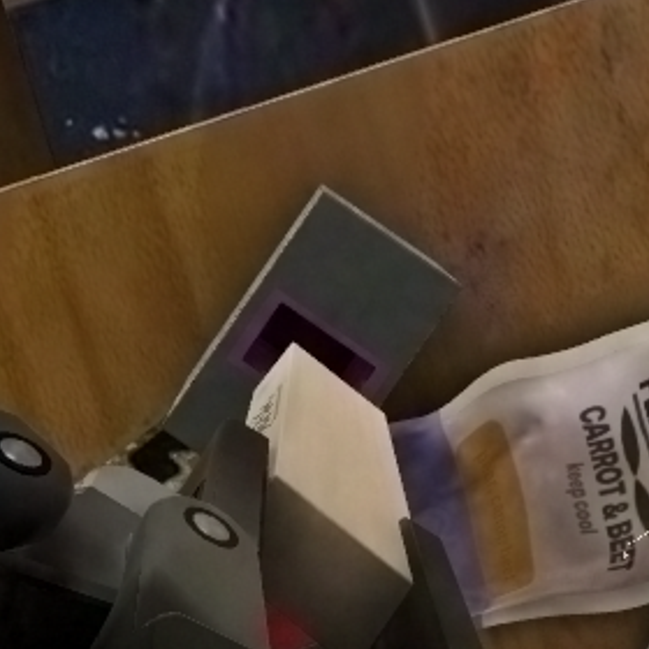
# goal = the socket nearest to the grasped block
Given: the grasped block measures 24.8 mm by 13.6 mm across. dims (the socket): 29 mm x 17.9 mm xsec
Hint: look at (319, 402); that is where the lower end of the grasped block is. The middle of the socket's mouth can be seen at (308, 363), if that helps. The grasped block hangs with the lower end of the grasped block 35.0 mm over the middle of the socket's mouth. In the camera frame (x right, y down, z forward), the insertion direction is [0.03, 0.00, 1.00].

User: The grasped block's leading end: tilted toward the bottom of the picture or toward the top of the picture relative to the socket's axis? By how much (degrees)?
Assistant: 0 degrees

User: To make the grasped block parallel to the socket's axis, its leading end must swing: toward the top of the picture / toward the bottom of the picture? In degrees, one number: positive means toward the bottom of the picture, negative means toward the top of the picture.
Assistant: 0

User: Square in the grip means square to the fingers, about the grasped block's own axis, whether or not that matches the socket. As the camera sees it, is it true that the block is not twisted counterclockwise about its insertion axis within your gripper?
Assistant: Yes

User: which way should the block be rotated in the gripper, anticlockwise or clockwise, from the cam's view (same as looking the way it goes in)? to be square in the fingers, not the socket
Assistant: anticlockwise
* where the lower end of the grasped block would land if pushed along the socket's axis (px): (318, 362)
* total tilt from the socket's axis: 1 degree
